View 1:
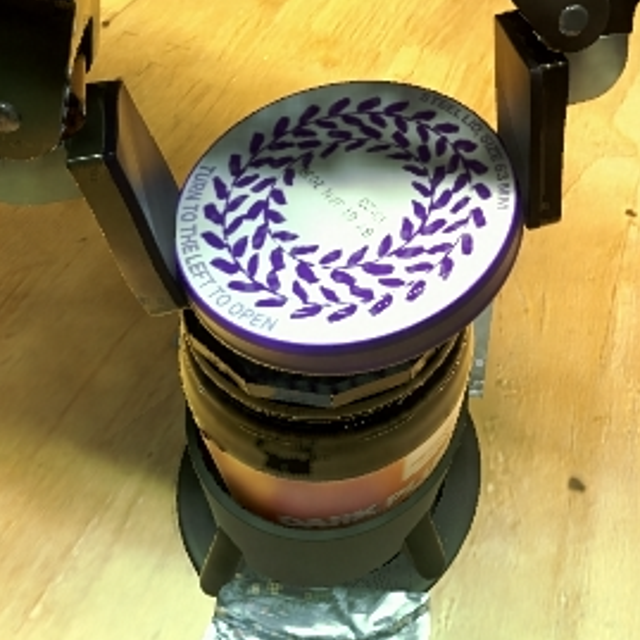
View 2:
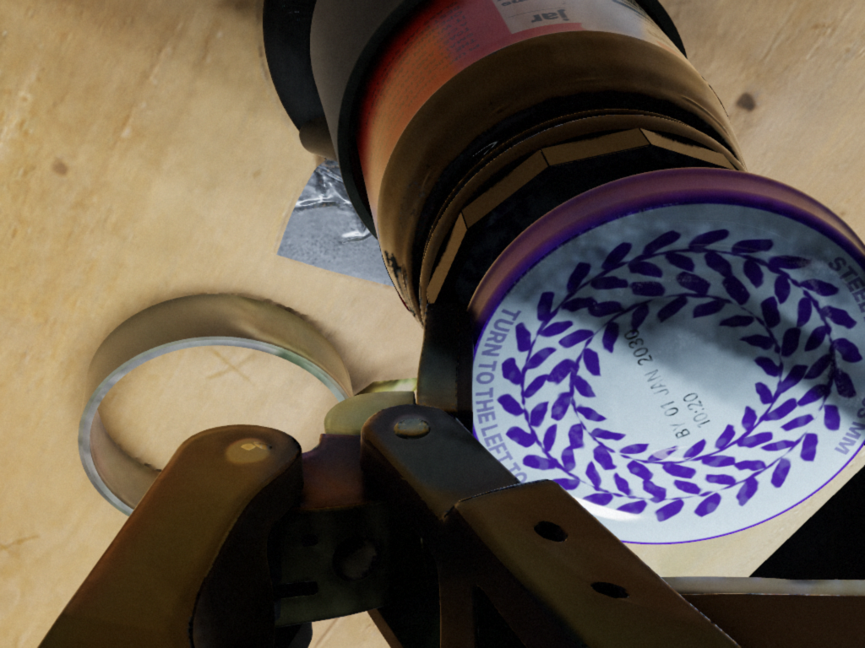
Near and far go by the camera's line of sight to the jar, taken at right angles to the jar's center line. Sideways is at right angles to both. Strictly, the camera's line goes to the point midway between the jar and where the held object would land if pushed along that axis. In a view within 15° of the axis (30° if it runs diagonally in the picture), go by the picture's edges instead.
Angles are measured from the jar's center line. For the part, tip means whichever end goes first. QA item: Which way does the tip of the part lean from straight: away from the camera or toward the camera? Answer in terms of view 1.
The tip leans 2° toward the camera.

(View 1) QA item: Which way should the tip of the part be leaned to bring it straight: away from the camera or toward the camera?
The tip should be leaned 2° away from the camera.

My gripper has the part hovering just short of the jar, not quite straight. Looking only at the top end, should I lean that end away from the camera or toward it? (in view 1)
Toward the camera.

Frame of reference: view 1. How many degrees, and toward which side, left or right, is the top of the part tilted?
9 degrees, left

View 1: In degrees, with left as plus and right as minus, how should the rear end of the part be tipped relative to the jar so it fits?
-9°

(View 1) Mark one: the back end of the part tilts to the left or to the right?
left

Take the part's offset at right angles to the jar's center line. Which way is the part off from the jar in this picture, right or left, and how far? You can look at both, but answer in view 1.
Right, 5 mm

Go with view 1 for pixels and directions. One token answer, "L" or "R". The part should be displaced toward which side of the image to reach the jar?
L
